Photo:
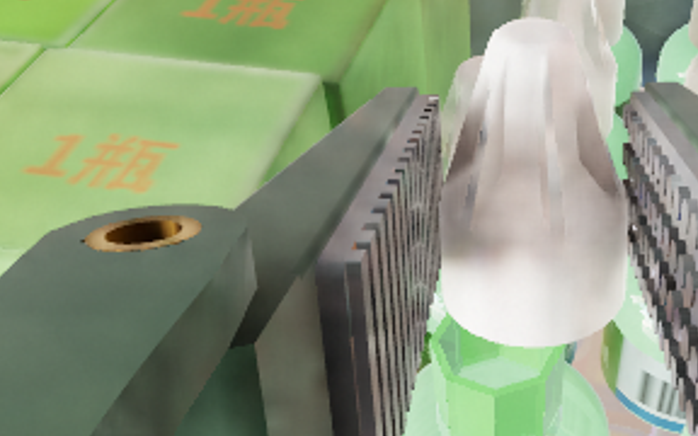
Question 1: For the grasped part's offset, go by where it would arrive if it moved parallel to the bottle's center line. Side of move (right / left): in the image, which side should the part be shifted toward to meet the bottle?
Left
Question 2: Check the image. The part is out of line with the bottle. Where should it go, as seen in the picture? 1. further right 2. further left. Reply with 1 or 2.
2
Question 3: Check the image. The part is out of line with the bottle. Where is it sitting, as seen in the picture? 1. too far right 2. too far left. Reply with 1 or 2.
1
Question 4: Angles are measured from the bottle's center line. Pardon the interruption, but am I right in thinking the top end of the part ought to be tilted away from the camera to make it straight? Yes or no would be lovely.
No
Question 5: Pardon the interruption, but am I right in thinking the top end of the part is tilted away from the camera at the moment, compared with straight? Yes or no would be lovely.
Yes
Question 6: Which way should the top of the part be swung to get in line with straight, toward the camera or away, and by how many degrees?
Toward the camera, 8.5°
